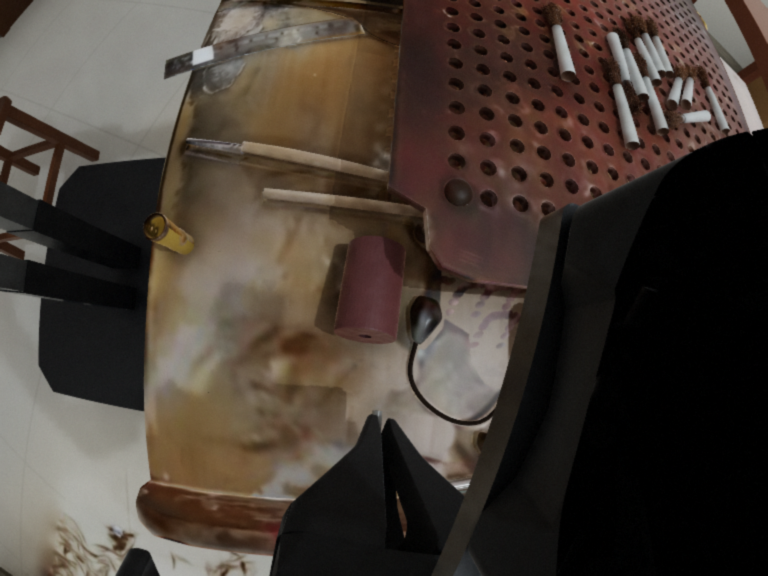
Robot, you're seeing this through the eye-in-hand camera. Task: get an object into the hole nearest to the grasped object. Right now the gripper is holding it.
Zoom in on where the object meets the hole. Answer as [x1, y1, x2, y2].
[310, 330, 430, 450]
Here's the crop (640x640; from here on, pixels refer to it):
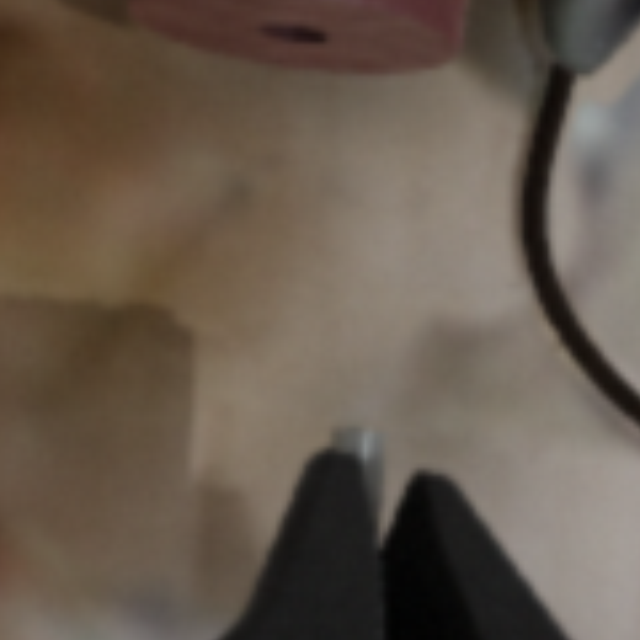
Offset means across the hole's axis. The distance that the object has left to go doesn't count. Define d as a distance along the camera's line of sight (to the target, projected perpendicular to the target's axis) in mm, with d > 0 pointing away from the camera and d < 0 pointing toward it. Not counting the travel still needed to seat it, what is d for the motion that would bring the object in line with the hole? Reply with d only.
7.8
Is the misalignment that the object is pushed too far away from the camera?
No
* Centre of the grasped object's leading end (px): [359, 429]
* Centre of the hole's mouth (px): [292, 33]
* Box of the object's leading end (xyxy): [331, 427, 387, 432]
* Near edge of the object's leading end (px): [360, 430]
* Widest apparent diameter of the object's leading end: 56 px
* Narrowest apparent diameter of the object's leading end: 1 px
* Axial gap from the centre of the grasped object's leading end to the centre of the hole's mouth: 0.0319 m
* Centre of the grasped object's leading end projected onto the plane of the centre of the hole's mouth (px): [409, 26]
